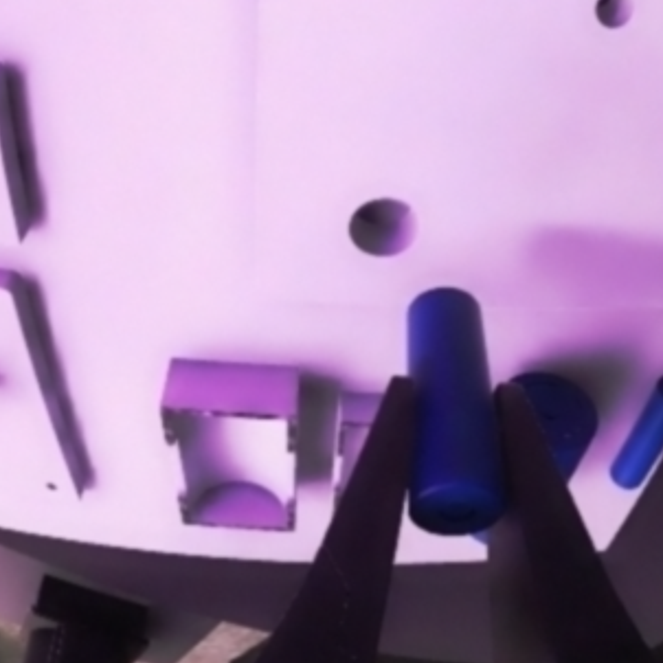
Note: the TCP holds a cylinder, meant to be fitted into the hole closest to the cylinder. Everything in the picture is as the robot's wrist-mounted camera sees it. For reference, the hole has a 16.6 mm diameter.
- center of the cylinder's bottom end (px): [443, 315]
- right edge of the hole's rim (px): [420, 223]
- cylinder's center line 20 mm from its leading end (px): [448, 383]
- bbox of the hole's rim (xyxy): [349, 198, 419, 256]
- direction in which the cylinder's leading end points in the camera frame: [0.02, -0.47, 0.88]
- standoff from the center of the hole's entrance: 29.2 mm
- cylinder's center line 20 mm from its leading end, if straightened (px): [456, 386]
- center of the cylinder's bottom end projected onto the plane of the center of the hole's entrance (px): [429, 233]
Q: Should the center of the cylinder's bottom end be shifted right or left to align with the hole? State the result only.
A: left
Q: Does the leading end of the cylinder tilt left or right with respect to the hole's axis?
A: right
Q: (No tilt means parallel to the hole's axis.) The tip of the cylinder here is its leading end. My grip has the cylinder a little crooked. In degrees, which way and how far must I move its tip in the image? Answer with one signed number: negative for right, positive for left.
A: 4°
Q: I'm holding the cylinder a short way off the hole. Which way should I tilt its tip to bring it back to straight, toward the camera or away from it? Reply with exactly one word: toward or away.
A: toward
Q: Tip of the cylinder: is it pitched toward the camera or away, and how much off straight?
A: Away, 2°
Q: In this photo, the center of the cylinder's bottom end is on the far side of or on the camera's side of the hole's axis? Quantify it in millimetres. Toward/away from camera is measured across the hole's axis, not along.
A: 3.2 mm to the far side
